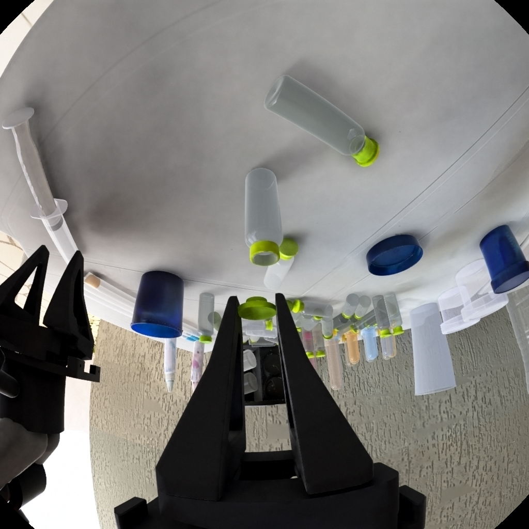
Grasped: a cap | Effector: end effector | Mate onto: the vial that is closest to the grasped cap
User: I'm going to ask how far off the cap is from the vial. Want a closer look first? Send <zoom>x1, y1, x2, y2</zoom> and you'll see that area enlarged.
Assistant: <zoom>210, 230, 310, 330</zoom>
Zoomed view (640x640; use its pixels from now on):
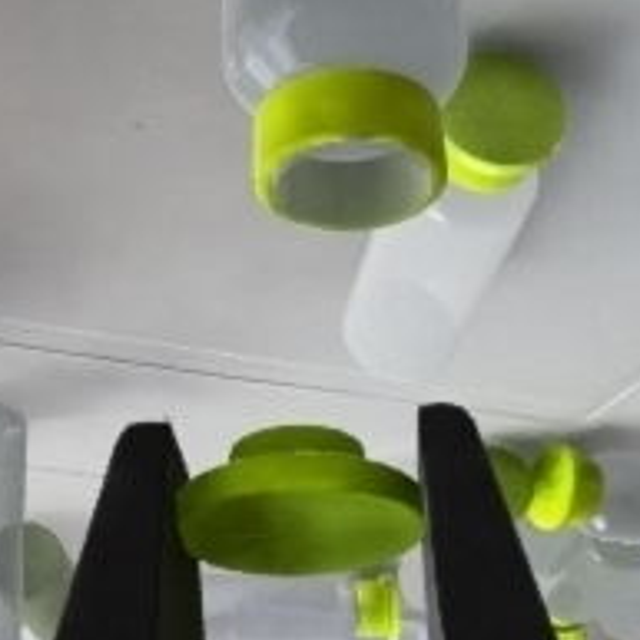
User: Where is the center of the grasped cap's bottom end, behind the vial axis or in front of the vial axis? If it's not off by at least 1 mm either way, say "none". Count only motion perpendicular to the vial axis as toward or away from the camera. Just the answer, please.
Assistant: behind
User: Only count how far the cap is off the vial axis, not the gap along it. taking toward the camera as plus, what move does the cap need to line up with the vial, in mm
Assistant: +5.0 mm
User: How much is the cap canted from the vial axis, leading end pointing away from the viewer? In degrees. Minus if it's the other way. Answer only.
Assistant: 2
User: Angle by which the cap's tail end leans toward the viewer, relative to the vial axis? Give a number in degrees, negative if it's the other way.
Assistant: 2
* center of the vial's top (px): (352, 186)
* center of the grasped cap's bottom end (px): (297, 450)
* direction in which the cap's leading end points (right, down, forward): [-0.05, -0.85, 0.53]
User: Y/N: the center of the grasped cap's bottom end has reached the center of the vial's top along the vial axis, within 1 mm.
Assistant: no
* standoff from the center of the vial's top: 18.6 mm
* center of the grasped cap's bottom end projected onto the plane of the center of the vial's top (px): (288, 223)
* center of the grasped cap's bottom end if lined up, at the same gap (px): (366, 420)
